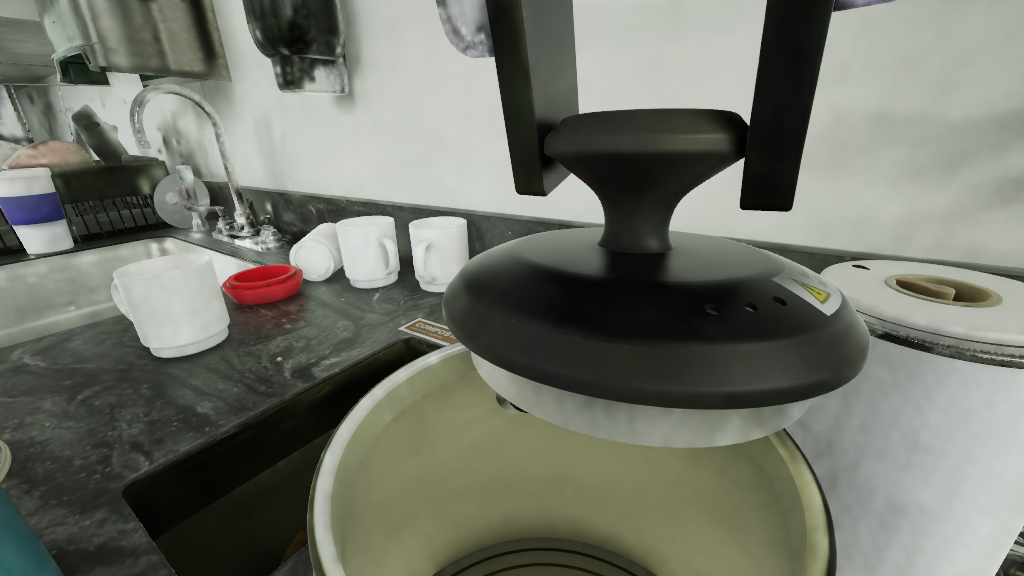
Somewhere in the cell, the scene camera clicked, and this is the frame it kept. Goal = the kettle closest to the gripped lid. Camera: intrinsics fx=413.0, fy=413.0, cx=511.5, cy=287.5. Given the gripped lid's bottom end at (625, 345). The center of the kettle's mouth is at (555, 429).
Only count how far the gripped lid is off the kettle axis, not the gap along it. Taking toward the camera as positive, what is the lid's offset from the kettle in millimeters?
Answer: -25.2 mm
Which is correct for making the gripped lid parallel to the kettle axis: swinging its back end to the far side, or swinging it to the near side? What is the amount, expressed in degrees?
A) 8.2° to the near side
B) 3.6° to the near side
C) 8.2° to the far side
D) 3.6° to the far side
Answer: B
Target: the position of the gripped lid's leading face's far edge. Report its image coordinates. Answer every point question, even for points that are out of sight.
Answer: (619, 296)
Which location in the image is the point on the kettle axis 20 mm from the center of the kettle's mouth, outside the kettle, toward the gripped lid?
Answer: (555, 329)
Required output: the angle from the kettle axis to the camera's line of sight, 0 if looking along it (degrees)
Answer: 49.8°
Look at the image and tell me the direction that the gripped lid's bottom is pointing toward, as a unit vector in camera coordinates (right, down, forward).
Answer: [0.00, 0.95, 0.31]
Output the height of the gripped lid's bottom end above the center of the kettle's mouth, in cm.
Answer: 0.42 cm
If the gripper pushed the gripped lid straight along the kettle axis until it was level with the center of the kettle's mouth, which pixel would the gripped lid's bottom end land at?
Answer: (624, 361)
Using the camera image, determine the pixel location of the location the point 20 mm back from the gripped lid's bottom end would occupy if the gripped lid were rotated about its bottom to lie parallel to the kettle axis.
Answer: (631, 260)
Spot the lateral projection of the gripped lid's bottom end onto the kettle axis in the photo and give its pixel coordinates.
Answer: (555, 410)
